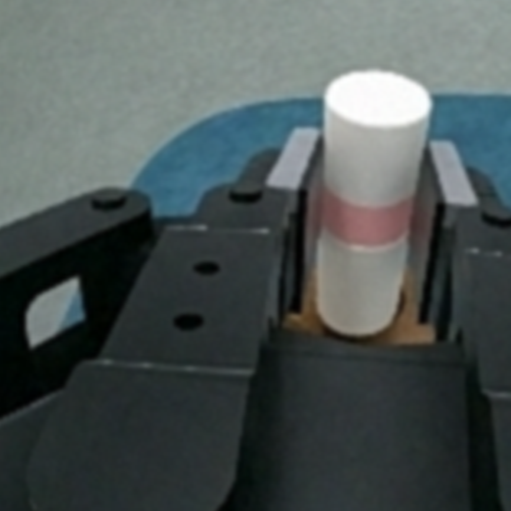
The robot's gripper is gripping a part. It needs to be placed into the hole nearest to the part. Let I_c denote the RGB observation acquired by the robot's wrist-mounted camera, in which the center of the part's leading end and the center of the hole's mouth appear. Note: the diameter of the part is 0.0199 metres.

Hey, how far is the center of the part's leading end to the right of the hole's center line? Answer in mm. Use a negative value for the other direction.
-1.1

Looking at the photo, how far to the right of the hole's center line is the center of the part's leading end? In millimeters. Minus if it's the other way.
-1.1

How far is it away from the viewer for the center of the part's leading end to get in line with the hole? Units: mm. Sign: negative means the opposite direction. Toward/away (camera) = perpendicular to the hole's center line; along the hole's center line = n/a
+7.6

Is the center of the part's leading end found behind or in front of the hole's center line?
in front

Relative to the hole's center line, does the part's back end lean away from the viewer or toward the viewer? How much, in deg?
10 degrees toward

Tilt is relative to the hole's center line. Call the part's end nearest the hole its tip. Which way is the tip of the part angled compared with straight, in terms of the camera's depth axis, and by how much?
Away from the camera, 10°

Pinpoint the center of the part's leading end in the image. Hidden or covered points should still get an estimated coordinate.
[356, 305]

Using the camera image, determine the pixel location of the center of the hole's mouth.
[360, 300]

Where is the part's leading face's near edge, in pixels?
[357, 337]

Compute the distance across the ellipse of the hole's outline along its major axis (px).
89

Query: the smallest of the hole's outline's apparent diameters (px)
57

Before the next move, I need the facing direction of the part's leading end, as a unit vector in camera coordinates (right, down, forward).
[-0.09, 0.68, 0.72]

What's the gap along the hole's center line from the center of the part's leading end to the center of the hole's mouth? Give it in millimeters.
4.7 mm

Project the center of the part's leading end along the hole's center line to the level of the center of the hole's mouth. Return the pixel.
[357, 319]

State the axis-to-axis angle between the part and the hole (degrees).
12
